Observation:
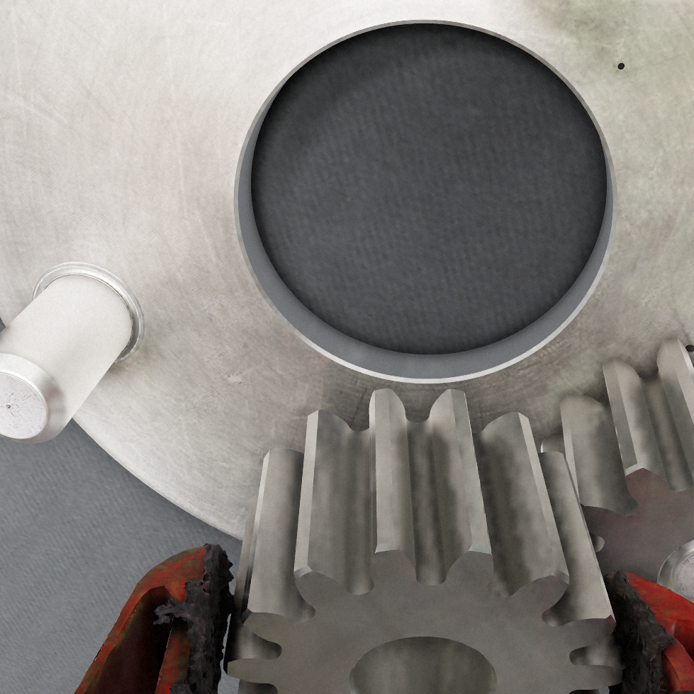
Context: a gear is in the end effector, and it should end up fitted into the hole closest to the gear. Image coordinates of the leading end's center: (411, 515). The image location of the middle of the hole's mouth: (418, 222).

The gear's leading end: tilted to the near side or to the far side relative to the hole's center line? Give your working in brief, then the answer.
Leading end at (411, 515)
20 mm back along its center line: (419, 643)
If it were straight, that would be at (396, 635)
The difference has a component of 5.3 px to the far side
At about 6.14 px/mm, that's 5.3 / 6.14 = 0.9 mm
Its tail end leans asin(0.9 / 20) = 3° that way, so its leading end points to the near side
So: Near side
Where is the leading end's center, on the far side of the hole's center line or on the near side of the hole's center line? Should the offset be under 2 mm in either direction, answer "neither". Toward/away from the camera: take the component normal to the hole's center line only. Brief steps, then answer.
Leading end at (411, 515), hole at (418, 222)
Gap along the axis ≈ 23.5 mm
Pushed straight in, it lands at (424, 415)
Its miss has a component of 189.0 px to the far side
Scale that way ≈ 6.05 px/mm
Offset = 189.0 / 6.05 = 31.2 mm
So: Far side
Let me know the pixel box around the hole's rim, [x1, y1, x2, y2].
[237, 25, 612, 380]
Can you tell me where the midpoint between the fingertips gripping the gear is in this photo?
(414, 606)
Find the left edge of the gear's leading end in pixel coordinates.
(249, 503)
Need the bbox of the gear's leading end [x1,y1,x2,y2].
[250, 386, 576, 620]
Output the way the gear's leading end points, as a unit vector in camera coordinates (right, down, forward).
[0.03, -0.56, 0.83]
